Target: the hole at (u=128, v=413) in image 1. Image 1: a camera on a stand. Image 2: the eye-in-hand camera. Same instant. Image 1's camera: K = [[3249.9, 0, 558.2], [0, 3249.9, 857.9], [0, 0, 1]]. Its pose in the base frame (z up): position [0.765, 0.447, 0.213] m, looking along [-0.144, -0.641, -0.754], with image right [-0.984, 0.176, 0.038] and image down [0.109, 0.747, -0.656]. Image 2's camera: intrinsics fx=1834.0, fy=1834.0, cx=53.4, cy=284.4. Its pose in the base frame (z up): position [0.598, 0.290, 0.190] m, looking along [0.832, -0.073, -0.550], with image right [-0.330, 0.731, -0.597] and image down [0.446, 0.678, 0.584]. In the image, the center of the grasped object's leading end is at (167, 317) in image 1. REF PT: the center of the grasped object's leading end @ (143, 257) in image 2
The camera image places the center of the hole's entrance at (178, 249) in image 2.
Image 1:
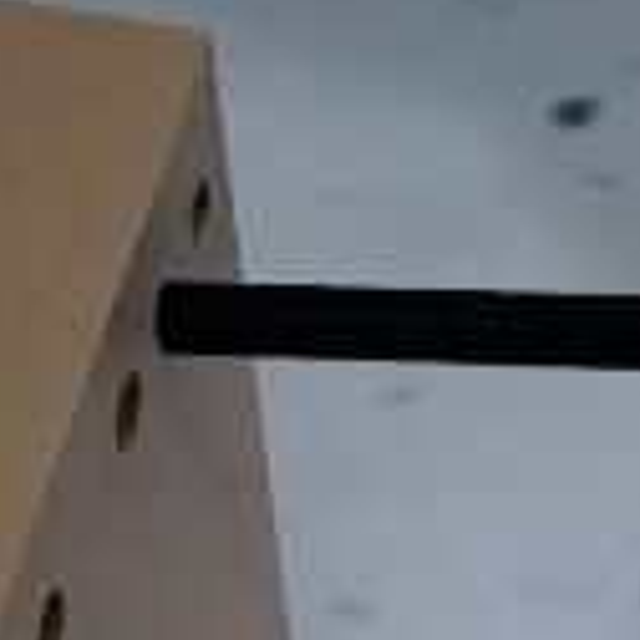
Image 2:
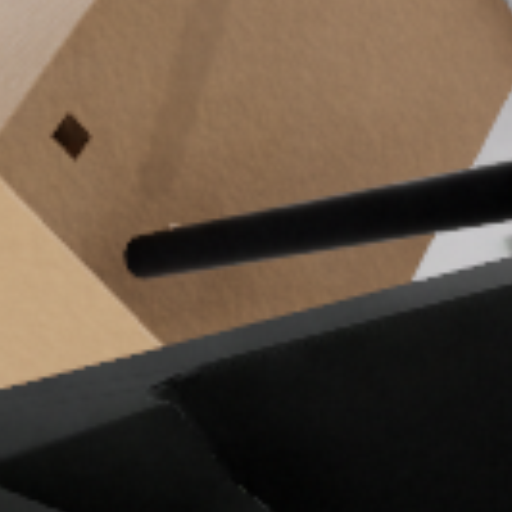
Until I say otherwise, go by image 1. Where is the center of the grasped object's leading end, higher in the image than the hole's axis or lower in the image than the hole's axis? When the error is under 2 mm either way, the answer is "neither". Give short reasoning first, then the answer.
Leading end at (167, 317), hole at (128, 413)
Gap along the axis ≈ 2.1 mm
Pushed straight in, it lands at (135, 312)
Its miss has a component of 100.4 px toward the top of the picture
Scale that way ≈ 15.37 px/mm
Offset = 100.4 / 15.37 = 6.5 mm
=> Higher
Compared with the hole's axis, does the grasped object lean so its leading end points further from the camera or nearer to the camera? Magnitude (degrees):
Further, 5°
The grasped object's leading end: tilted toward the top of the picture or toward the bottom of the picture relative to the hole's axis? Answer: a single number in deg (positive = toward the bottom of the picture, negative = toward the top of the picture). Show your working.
Leading end at (167, 317)
20 mm back along its center line: (465, 327)
If it were straight, that would be at (466, 368)
The difference has a component of 39.4 px toward the top of the picture
At about 15.76 px/mm, that's 39.4 / 15.76 = 2.5 mm
Its tail end leans asin(2.5 / 20) = 7° that way, so its leading end points toward the bottom of the picture
=> 7
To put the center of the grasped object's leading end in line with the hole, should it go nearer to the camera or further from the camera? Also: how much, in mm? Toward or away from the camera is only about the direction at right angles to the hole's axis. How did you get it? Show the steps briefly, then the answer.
Image 1: leading end at (167, 317), hole at (128, 413)
Image 2: leading end at (143, 257), hole at (178, 249)
Let g be the gap along the axis, d the offset away from image 1's camera, and s the offset downward in image 1
s ≈ -6.5 mm
In image 1 it looks 1.5 mm out along the axis: 0.97 g + 0.26 d = 1.5
In image 2 it looks -0.2 mm across the axis (down is positive): -0.95 d + 0.31 s = -0.2
Solving: g = 2.1 mm, d = -1.9 mm
=> Further, 1.9 mm
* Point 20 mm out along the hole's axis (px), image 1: (423, 463)
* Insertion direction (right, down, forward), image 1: [-0.98, -0.18, 0.11]
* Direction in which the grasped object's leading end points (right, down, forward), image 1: [-0.98, -0.07, 0.21]
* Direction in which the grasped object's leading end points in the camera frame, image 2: [-0.47, 0.08, 0.88]
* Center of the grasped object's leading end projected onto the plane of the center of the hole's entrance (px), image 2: (131, 260)
